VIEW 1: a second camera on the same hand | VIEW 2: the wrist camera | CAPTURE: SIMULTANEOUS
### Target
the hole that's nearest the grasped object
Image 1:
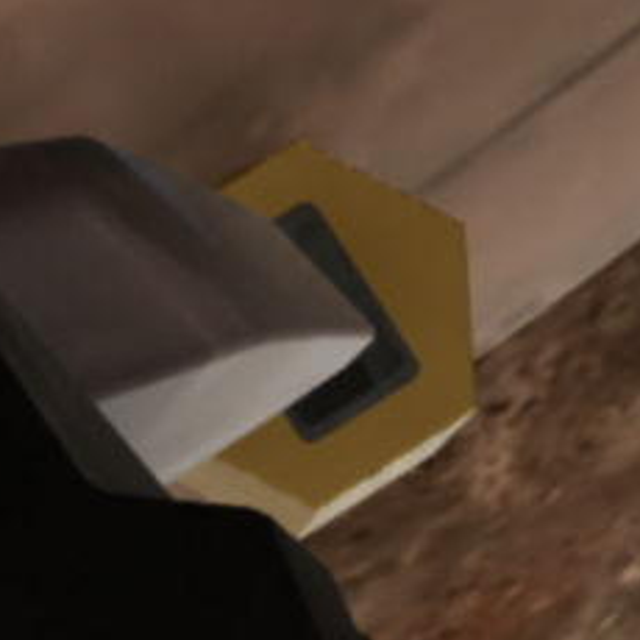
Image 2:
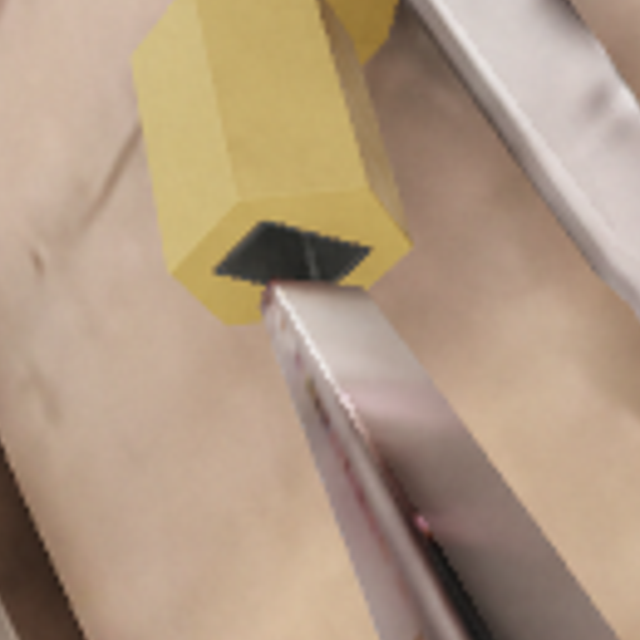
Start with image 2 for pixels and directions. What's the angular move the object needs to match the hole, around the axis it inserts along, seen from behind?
11 degrees clockwise
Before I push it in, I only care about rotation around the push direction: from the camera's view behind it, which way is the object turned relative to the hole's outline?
Counterclockwise
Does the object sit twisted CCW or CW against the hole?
It sits twisted 11° CCW.
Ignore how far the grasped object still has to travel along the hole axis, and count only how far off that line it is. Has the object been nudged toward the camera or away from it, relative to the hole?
Away from it
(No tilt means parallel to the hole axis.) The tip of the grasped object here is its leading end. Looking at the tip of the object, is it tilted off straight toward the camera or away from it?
Away
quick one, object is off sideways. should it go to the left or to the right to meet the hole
to the left
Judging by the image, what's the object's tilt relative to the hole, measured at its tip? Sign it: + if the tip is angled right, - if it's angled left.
-10°
